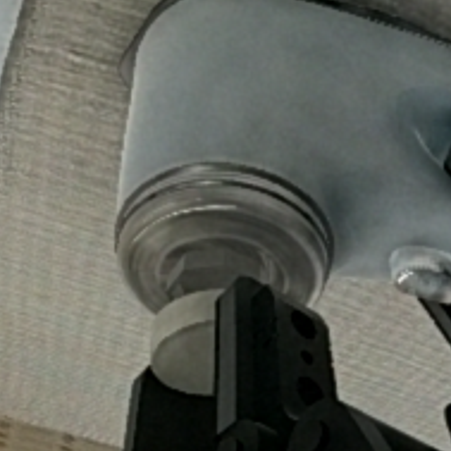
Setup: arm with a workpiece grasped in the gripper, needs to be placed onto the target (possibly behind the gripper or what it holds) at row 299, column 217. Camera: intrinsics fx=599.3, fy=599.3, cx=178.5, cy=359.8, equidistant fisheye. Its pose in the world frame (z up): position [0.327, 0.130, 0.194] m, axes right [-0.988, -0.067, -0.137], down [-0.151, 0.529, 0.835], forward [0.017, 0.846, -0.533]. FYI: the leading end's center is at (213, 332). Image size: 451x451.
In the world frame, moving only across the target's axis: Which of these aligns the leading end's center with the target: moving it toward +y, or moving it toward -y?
-y
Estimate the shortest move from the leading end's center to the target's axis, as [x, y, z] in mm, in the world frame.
[0.2, -2.9, 0.0]
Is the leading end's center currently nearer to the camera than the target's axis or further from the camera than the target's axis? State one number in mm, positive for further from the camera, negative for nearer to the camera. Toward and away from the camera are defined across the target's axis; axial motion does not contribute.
3
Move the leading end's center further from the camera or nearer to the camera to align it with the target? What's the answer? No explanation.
nearer
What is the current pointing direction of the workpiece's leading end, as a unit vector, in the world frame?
[0.19, 0.06, -0.98]
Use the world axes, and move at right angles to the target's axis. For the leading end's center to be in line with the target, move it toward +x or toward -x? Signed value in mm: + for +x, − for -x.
0
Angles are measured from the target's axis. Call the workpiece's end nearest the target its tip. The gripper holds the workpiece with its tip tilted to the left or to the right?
The tip is tilted to the left.
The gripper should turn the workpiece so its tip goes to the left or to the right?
So the tip goes to the right.
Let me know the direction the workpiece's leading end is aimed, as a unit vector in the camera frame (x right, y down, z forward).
[-0.06, -0.82, 0.57]
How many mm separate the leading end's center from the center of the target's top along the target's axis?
8 mm
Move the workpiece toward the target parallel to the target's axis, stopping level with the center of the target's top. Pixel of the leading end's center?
(216, 306)
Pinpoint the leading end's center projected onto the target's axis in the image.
(214, 325)
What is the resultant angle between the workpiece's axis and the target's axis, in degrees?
12 deg
